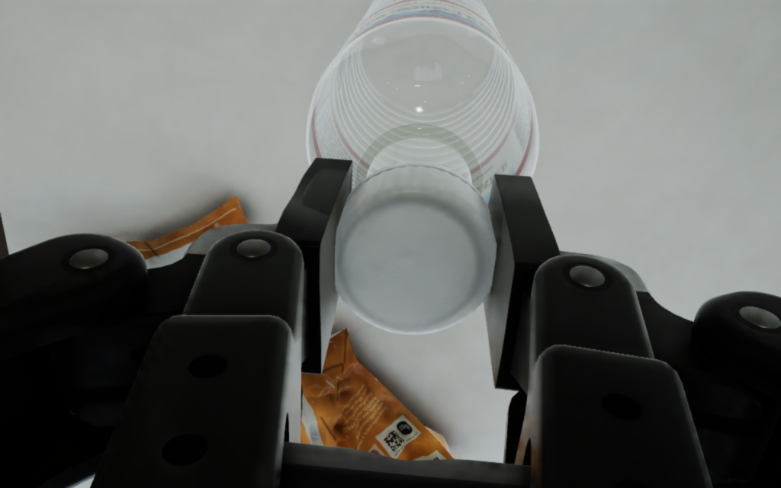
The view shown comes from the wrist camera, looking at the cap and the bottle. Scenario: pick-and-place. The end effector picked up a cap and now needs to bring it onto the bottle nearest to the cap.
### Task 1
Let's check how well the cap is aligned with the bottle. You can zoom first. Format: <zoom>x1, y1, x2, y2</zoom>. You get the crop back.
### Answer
<zoom>230, 40, 560, 370</zoom>
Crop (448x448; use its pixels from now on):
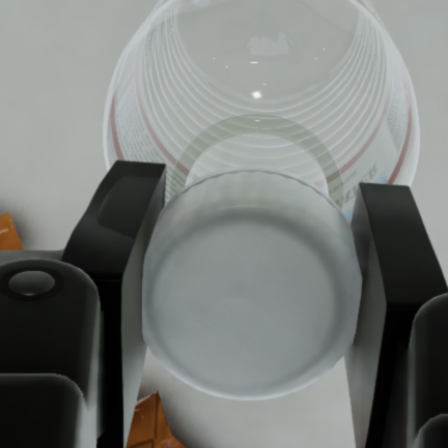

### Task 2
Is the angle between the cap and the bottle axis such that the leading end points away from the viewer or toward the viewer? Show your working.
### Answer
If it were straight, the cap would be seen about 26° from end-on
It's seen about 20° from end-on
Its rear end leans 26 - 20 = 6° toward the viewer, so its leading end points away from the viewer
Answer: Away

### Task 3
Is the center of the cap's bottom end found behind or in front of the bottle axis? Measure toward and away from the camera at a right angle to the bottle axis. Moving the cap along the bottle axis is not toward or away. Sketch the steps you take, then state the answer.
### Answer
Leading end at (250, 264), bottle at (255, 201)
Gap along the axis ≈ 30.0 mm
Pushed straight on, it lands at (255, 184)
Its miss has a component of 17.2 px toward the viewer
Scale that way ≈ 5.56 px/mm
Offset = 17.2 / 5.56 = 3.1 mm
Answer: In front

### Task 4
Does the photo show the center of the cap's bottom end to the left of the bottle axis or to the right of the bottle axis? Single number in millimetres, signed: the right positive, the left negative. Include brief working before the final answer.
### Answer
Leading end at (250, 264), bottle at (255, 201)
Gap along the axis ≈ 30.0 mm
Pushed straight on, it lands at (255, 184)
Its miss has a component of 1.3 px to the left
Scale that way ≈ 5.98 px/mm
Offset = 1.3 / 5.98 = 0.2 mm
Answer: -0.2
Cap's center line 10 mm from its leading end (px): (249, 292)
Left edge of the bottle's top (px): (167, 196)
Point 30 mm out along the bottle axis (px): (250, 284)
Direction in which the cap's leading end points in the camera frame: [0.05, -0.36, 0.93]
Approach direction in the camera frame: [0.06, -0.46, 0.89]
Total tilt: 6 degrees
